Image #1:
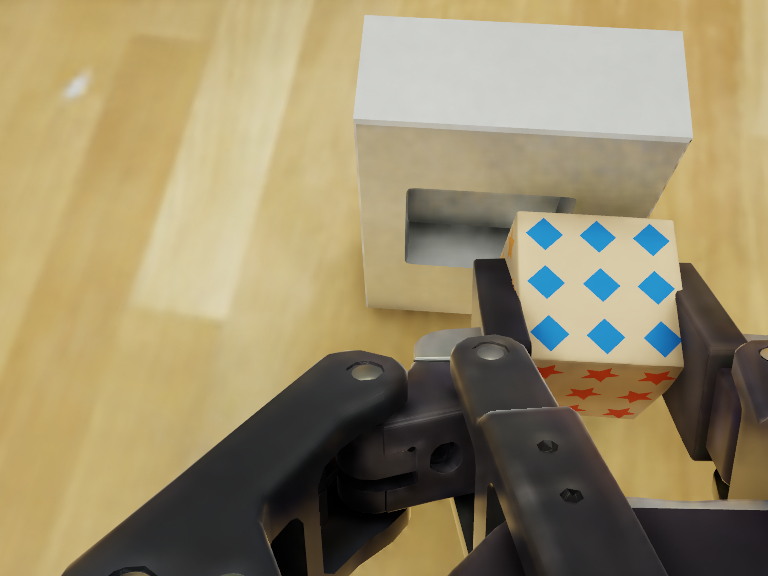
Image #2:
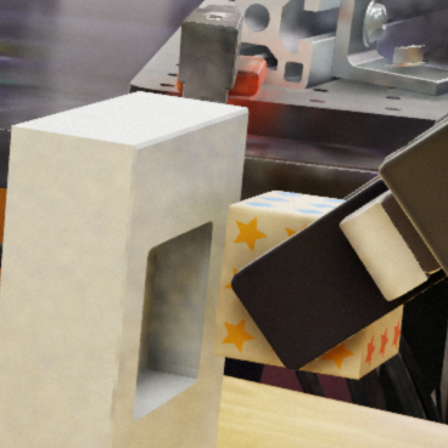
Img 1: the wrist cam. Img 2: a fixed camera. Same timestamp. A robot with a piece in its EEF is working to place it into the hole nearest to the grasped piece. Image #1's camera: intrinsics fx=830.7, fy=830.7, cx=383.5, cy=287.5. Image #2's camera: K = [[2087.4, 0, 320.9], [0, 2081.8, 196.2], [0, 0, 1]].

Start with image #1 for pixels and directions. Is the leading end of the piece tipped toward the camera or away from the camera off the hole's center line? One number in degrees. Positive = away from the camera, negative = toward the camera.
1
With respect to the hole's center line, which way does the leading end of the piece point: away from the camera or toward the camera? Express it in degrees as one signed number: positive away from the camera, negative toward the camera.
1
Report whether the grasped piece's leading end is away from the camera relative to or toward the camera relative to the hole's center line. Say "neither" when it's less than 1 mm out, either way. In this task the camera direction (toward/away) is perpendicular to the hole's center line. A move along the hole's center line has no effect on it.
toward
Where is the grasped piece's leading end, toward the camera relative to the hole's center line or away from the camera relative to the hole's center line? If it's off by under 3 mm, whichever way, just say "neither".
toward
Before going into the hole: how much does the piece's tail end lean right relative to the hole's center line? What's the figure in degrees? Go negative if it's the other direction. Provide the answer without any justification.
1
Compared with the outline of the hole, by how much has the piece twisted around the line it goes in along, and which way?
Clockwise, 3°.
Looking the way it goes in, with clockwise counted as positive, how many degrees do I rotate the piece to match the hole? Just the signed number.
-3
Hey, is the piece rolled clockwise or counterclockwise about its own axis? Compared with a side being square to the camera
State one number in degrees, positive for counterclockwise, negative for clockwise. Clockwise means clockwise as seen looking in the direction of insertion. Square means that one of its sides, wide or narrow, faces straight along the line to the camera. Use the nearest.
-16
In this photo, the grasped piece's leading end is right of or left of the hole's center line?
right
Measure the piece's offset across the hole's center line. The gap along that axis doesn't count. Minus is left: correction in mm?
-19 mm
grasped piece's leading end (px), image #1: [576, 249]
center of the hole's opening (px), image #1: [483, 233]
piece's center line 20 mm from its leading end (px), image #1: [579, 340]
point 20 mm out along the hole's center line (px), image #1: [481, 319]
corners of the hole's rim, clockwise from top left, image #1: [406, 187], [578, 197], [549, 273], [404, 263]
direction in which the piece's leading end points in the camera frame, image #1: [0.07, -0.90, 0.44]
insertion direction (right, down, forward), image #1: [0.07, -0.90, 0.42]
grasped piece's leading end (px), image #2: [241, 269]
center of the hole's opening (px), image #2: [174, 318]
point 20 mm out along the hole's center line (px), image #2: [272, 336]
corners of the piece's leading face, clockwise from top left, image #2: [222, 203], [272, 188], [257, 331], [208, 355]
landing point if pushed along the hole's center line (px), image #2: [211, 264]
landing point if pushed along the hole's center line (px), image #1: [575, 222]
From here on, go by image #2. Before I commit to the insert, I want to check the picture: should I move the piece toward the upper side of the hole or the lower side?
Move it toward the lower side in the picture.
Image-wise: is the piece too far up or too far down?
Too far up
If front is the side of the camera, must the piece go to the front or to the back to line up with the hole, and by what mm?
To the front, 16 mm.
